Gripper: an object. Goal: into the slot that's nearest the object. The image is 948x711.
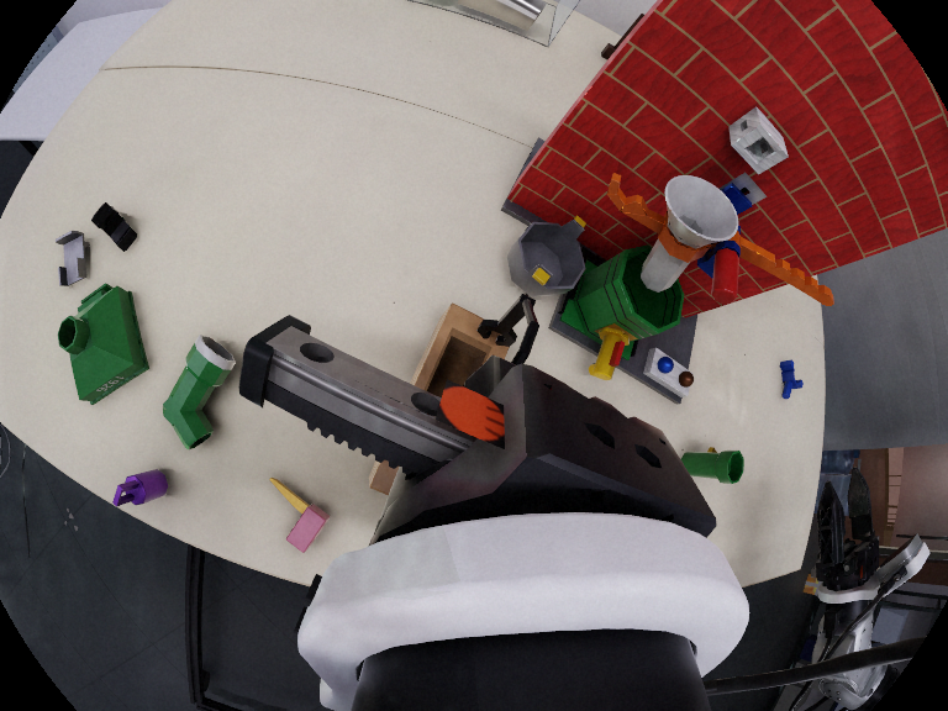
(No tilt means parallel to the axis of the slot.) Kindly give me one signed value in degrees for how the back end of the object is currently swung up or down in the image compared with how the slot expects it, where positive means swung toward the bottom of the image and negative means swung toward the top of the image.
-7°
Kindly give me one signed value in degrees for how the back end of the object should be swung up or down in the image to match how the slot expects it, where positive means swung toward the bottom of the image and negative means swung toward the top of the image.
+7°
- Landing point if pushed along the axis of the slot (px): (466, 385)
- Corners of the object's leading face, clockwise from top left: (483, 331), (501, 340), (461, 439), (441, 430)
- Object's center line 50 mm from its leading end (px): (501, 360)
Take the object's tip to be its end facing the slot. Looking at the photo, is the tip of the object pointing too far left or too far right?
It's pointing too far right.
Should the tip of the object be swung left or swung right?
It should be swung left.
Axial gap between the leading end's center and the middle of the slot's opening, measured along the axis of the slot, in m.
Hard to tell from nearly end-on: about 0.003 to 0.026 m. A side view would help.
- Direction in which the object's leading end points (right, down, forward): [-0.25, 0.26, 0.93]
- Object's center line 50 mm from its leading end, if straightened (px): (506, 373)
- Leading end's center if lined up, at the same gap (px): (453, 392)
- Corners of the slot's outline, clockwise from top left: (451, 335), (486, 352), (444, 453), (406, 436)
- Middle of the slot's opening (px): (447, 393)
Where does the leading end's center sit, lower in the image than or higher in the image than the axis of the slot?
Higher
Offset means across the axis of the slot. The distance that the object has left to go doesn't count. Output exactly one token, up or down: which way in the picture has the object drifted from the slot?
up
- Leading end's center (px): (473, 383)
